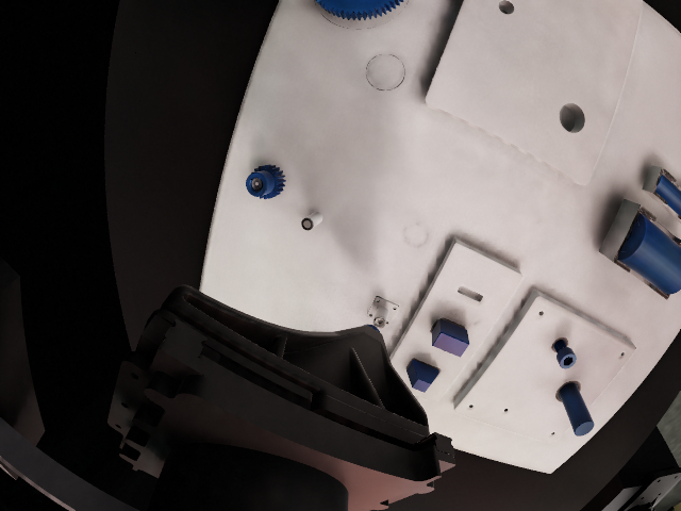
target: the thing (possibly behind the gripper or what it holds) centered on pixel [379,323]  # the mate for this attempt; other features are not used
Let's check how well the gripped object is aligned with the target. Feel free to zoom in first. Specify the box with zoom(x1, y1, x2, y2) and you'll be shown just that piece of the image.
zoom(300, 270, 410, 380)
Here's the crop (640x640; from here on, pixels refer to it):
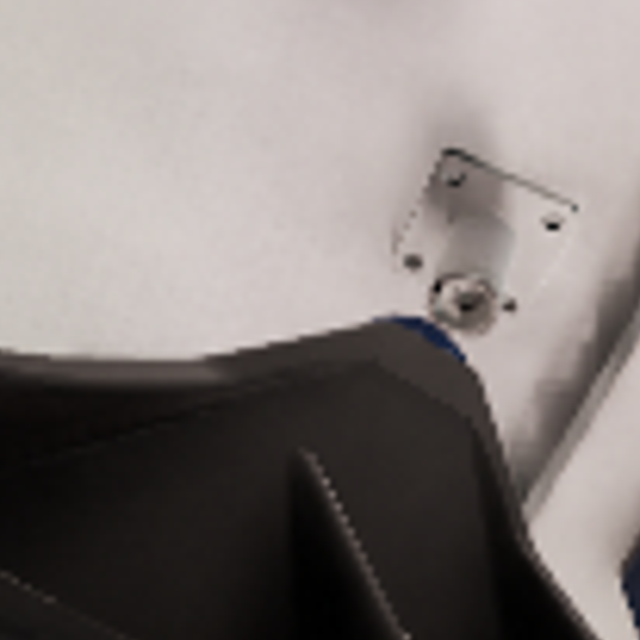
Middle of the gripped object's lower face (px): [407, 377]
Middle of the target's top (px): [463, 307]
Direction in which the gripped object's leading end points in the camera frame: [0.40, -0.17, 0.90]
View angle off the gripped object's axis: 30.2°
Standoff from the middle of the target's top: 17.8 mm
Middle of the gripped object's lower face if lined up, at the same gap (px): [438, 395]
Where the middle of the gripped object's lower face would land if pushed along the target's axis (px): [434, 291]
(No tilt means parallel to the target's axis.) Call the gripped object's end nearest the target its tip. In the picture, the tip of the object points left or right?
right
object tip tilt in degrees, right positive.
10.7
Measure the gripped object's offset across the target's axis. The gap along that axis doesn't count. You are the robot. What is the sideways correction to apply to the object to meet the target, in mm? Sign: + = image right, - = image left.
+3.6 mm
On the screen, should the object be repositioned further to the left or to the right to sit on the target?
It should be repositioned further to the right.
